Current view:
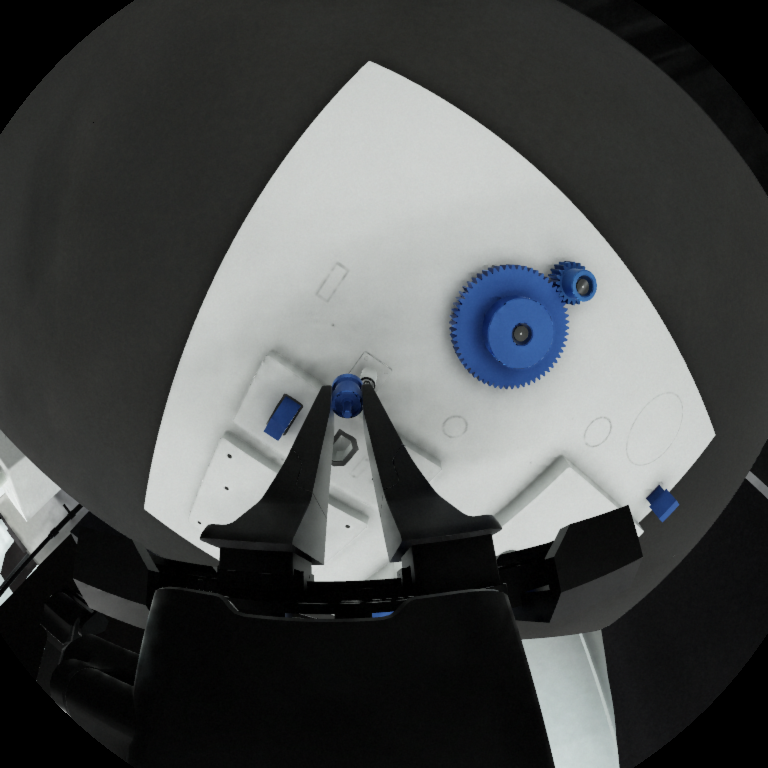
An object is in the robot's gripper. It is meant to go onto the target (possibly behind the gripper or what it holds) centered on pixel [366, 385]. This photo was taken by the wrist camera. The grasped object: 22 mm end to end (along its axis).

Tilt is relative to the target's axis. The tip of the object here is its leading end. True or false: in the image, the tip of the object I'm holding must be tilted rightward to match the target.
True

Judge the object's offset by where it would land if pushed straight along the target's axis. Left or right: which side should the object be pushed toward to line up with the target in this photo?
right

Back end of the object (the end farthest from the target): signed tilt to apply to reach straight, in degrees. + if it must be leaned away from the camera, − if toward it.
-4°

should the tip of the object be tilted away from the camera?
yes

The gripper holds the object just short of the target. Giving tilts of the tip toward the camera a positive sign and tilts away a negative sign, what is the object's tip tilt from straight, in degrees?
+4°
